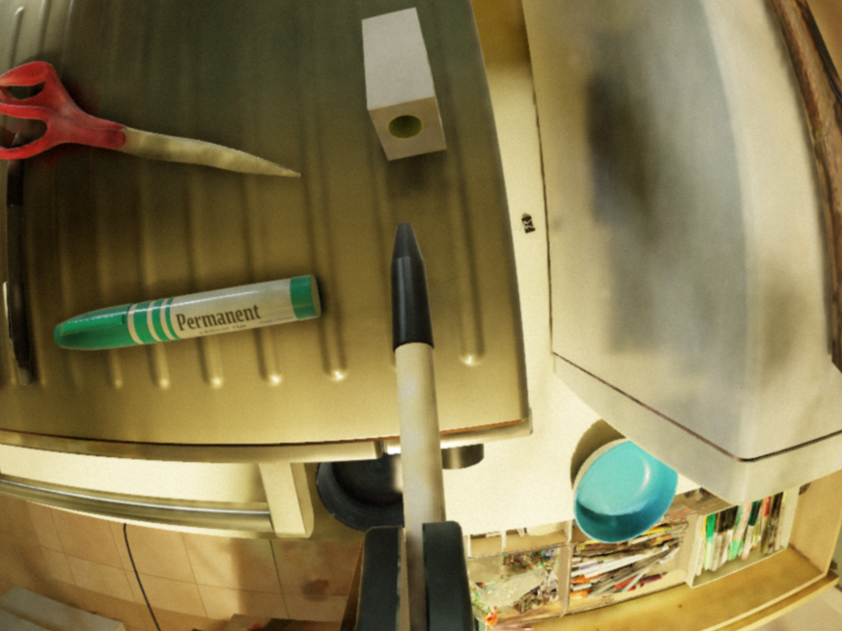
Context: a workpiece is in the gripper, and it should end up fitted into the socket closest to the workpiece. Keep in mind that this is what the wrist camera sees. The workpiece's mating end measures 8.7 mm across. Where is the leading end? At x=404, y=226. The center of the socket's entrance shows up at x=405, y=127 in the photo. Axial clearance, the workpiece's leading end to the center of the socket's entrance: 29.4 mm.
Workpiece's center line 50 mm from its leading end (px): x=418, y=422
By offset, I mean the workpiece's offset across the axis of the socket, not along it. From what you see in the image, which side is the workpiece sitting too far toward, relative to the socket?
The left
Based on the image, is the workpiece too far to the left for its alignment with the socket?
Yes
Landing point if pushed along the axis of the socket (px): x=394, y=139
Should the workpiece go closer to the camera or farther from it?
Closer
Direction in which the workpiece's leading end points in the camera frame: [-0.04, -0.83, 0.55]
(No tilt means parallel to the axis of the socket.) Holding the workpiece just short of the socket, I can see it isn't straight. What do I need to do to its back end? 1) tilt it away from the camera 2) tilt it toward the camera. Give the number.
1
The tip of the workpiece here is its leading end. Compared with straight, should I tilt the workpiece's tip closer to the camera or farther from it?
Closer to the camera.
